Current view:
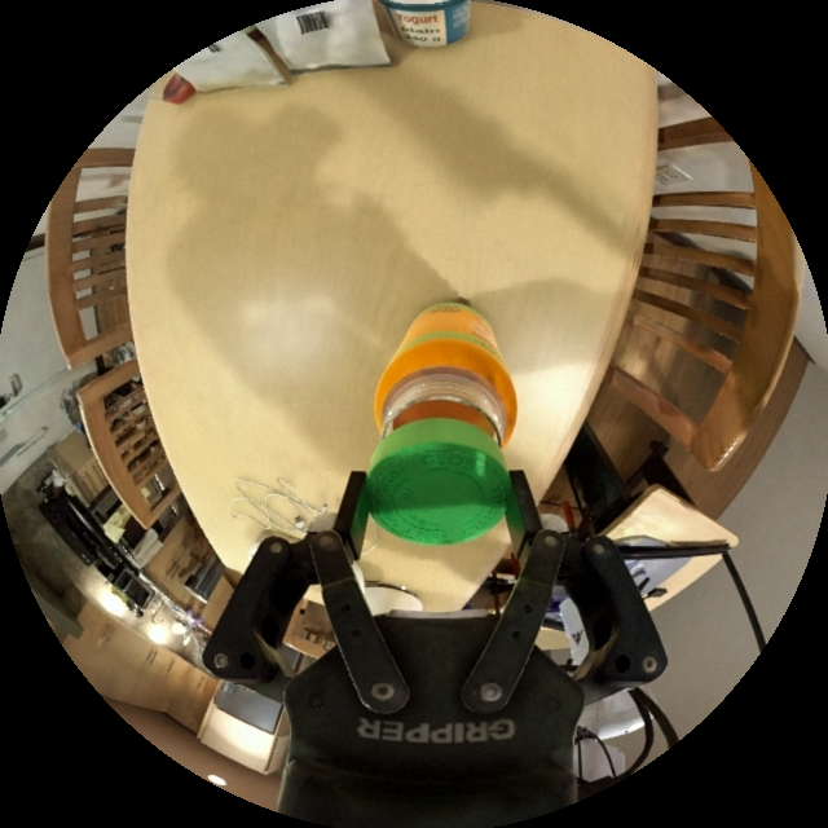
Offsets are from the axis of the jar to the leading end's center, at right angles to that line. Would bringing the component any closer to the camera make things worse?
No
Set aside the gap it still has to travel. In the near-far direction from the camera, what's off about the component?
It's too far from the camera.
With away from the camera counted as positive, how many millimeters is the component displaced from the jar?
11.9 mm
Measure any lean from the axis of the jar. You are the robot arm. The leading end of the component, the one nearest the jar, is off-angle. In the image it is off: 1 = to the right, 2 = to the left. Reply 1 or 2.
2
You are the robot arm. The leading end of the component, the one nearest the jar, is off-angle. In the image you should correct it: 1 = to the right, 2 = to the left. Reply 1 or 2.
1
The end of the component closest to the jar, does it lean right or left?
It leans left.
